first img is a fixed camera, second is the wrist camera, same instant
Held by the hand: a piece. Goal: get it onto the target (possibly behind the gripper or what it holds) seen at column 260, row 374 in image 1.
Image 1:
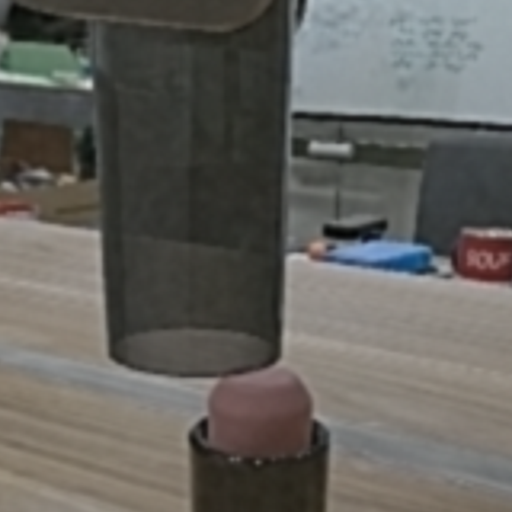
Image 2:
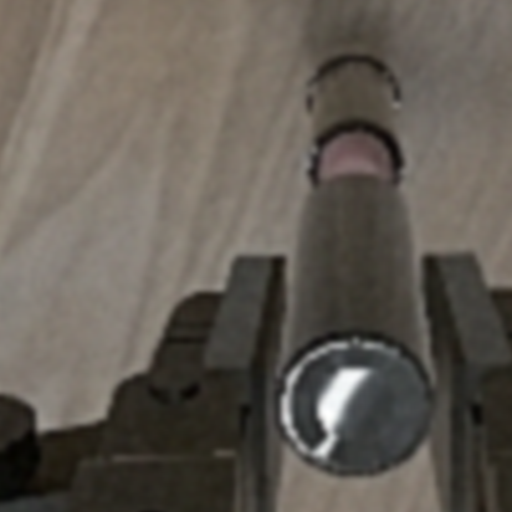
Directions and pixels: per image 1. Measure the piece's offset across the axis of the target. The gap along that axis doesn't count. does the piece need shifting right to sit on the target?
yes
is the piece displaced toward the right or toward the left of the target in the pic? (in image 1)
toward the left
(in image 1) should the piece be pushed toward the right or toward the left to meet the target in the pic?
toward the right
